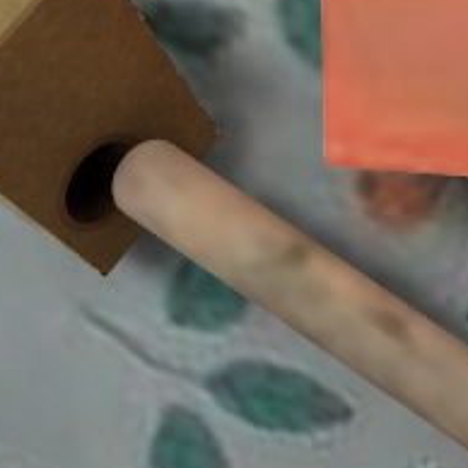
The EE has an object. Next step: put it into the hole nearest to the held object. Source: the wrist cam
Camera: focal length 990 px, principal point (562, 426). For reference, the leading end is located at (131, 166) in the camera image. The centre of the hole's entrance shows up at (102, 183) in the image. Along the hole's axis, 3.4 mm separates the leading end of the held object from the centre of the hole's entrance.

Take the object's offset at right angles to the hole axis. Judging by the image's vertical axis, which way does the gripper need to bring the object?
Down

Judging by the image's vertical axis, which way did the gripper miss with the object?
Up

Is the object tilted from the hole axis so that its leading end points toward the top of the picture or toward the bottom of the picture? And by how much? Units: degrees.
0.5° up

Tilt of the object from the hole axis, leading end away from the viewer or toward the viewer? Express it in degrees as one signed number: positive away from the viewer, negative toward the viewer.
-1.5

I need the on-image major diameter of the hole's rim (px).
94

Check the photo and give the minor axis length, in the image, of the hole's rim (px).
58

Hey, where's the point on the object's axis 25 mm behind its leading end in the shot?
(231, 235)

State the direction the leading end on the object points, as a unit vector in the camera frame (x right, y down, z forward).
[-0.82, -0.56, 0.07]

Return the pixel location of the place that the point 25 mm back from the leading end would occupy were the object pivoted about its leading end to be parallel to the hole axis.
(231, 234)

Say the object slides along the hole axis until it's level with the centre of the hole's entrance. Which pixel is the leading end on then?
(118, 157)
